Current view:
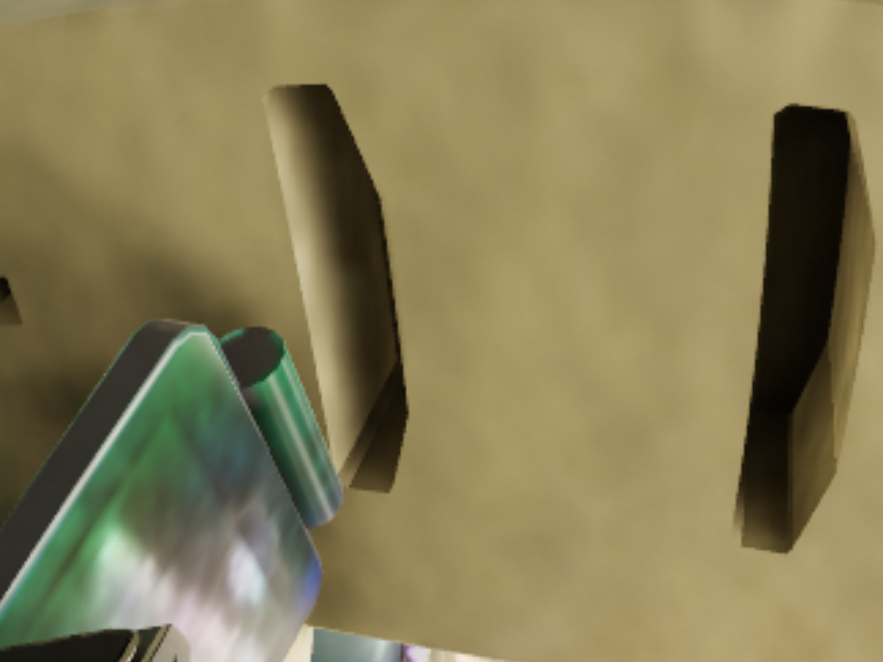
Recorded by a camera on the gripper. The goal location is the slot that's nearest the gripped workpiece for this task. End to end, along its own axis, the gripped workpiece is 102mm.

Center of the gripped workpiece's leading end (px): (297, 405)
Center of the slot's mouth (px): (349, 309)
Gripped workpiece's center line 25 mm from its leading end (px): (190, 584)
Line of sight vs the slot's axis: 36°
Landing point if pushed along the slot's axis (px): (308, 386)
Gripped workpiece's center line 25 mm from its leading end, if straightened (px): (208, 552)

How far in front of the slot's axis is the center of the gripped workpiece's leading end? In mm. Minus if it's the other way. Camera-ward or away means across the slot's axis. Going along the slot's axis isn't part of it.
-13

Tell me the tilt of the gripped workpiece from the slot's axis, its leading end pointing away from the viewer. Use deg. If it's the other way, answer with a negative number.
-18

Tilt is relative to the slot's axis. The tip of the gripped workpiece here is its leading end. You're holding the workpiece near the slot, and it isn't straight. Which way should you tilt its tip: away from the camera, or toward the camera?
away
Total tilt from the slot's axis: 18°
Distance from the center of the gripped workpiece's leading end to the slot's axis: 13 mm
